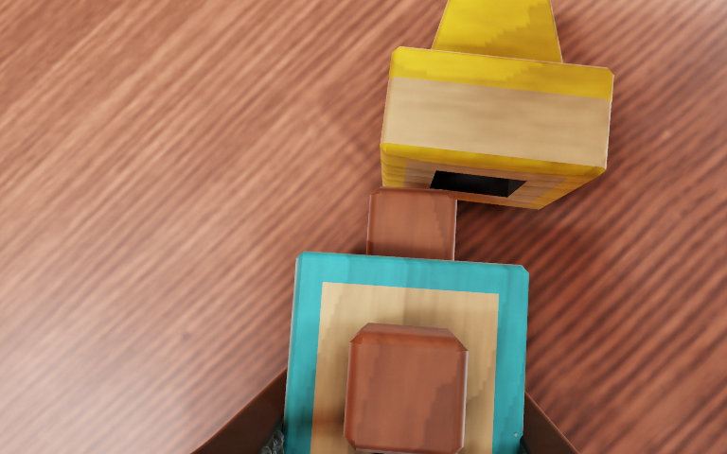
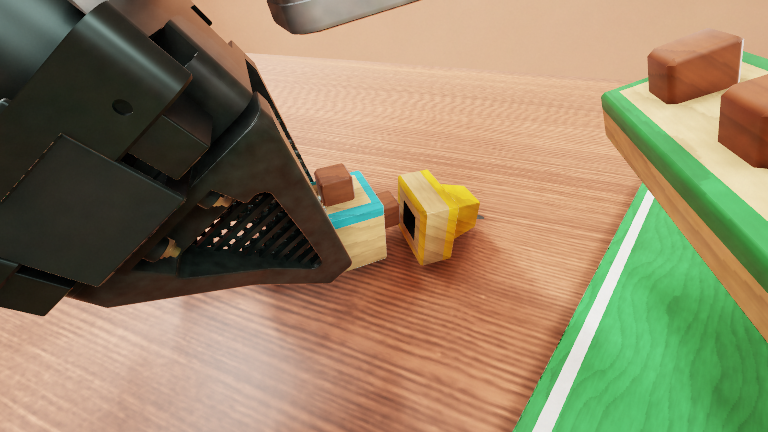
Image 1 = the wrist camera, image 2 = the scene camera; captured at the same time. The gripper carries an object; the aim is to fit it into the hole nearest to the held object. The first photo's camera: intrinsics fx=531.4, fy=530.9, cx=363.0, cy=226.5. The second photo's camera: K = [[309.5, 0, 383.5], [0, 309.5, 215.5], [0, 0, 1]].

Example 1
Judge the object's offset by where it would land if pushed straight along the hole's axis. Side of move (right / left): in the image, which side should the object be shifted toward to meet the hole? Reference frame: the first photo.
Right

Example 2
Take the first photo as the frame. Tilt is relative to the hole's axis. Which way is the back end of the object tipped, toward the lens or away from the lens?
Away from the lens

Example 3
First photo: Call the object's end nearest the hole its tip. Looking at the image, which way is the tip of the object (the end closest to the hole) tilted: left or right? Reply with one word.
left

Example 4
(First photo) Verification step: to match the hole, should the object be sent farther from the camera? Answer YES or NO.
YES
